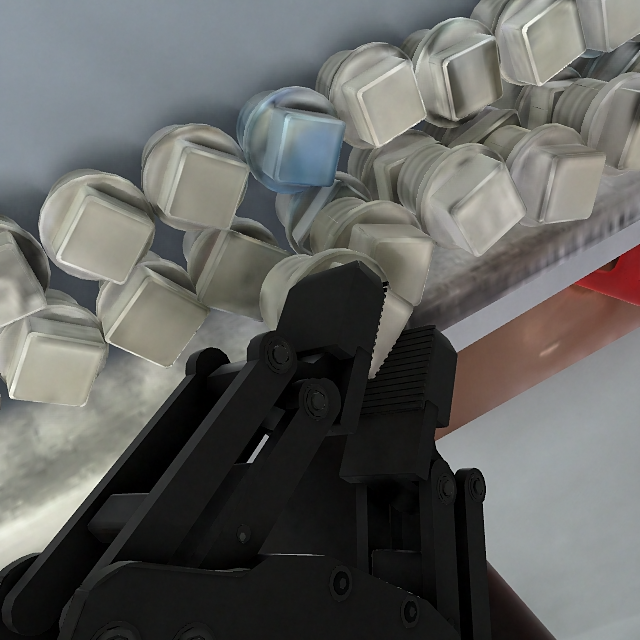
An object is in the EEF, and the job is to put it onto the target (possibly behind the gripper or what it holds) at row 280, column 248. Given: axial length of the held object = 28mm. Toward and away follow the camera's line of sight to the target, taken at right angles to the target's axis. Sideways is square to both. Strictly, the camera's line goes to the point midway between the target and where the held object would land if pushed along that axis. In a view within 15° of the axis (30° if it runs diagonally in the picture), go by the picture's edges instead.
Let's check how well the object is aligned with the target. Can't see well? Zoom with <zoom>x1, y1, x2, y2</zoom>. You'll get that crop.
<zoom>170, 110, 440, 380</zoom>
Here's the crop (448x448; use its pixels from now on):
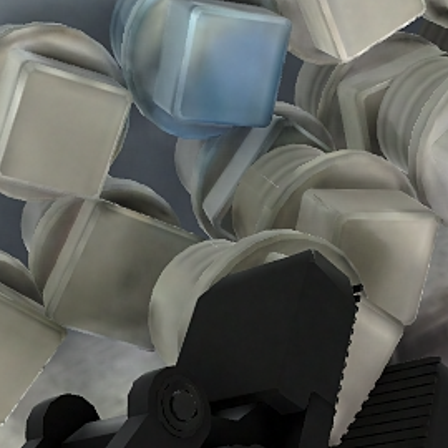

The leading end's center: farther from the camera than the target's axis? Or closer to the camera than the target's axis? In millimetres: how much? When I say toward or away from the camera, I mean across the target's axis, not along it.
Closer, 2.0 mm

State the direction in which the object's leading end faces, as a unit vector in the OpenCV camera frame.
[-0.53, -0.25, 0.81]

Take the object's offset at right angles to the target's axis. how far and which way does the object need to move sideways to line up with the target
5.6 mm left

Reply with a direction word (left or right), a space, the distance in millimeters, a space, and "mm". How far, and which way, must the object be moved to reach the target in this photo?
left 5.6 mm

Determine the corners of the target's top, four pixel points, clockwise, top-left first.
[101, 199], [214, 242], [157, 357], [43, 323]

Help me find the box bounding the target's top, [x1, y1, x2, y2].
[43, 199, 214, 357]

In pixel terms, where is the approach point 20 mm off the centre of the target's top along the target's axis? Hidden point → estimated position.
[181, 338]

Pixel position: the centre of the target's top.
[131, 282]

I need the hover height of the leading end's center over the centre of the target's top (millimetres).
22.0 mm

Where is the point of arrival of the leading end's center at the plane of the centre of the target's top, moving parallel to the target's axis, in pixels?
[149, 249]

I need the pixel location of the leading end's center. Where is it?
[207, 308]

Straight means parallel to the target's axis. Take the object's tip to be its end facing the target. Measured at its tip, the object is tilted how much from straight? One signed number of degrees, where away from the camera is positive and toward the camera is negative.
+4°

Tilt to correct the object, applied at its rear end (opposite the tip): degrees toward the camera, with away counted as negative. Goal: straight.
-4°

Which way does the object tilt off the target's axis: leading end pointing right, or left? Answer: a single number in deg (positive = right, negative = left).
-12
